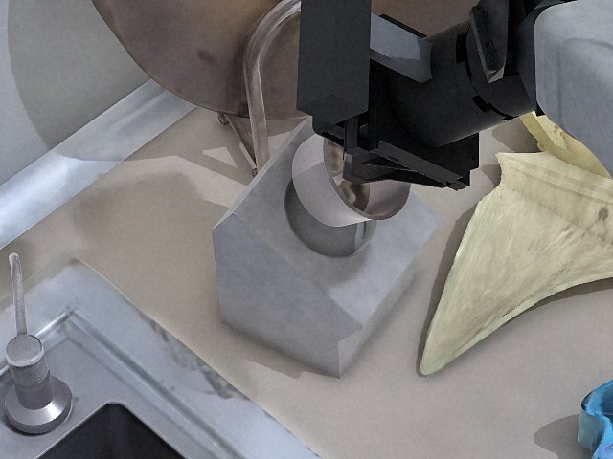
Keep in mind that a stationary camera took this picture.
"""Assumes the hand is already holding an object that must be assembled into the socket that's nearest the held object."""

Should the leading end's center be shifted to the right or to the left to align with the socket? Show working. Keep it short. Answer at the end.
Leading end at (328, 181), socket at (331, 208)
Gap along the axis ≈ 20.8 mm
Pushed straight in, it lands at (314, 191)
Its miss has a component of 17.0 px to the left
Scale that way ≈ 1.53 px/mm
Offset = 17.0 / 1.53 = 11.1 mm
Answer: right
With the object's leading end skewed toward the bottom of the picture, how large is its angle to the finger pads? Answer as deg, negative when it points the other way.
0
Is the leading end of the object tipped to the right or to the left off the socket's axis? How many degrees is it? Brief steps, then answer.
Leading end at (328, 181)
10 mm back along its center line: (339, 176)
If it were straight, that would be at (335, 176)
The difference has a component of 4.3 px to the right
At about 1.56 px/mm, that's 4.3 / 1.56 = 2.8 mm
Its back end leans asin(2.8 / 10) = 16° that way, so its leading end points to the left
Answer: 16° left
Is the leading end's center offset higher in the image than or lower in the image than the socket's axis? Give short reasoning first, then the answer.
Leading end at (328, 181), socket at (331, 208)
Gap along the axis ≈ 20.8 mm
Pushed straight in, it lands at (314, 191)
Its miss has a component of 14.5 px toward the top of the picture
Scale that way ≈ 1.56 px/mm
Offset = 14.5 / 1.56 = 9.3 mm
Answer: higher
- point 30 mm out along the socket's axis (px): (352, 194)
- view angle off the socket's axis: 30°
